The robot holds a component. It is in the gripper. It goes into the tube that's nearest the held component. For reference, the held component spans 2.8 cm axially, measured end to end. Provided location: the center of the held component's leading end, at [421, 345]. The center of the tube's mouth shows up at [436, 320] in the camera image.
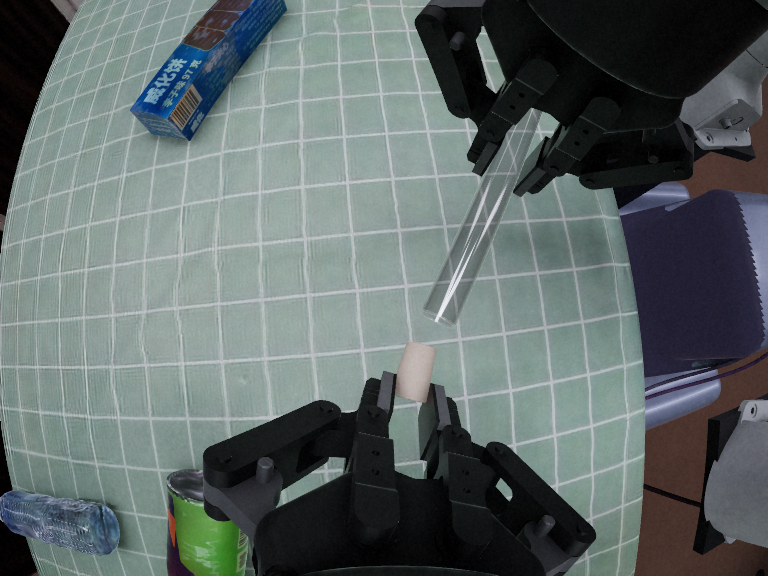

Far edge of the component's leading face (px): [421, 346]
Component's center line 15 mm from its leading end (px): [414, 373]
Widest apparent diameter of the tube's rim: 34 px
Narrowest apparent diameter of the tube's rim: 6 px
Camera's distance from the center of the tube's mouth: 19.1 cm
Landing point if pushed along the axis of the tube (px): [433, 319]
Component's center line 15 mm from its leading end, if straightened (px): [408, 371]
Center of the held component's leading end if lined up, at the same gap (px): [424, 345]
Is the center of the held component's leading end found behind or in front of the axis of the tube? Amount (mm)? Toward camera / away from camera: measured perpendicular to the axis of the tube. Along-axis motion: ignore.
Hard to tell from this view: somewhere between 7.0 mm in front and 6.0 mm behind. A closer look or another angle would help.
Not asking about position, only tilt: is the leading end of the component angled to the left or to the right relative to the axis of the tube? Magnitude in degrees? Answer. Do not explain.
11.4° left
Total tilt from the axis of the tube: 11.4°
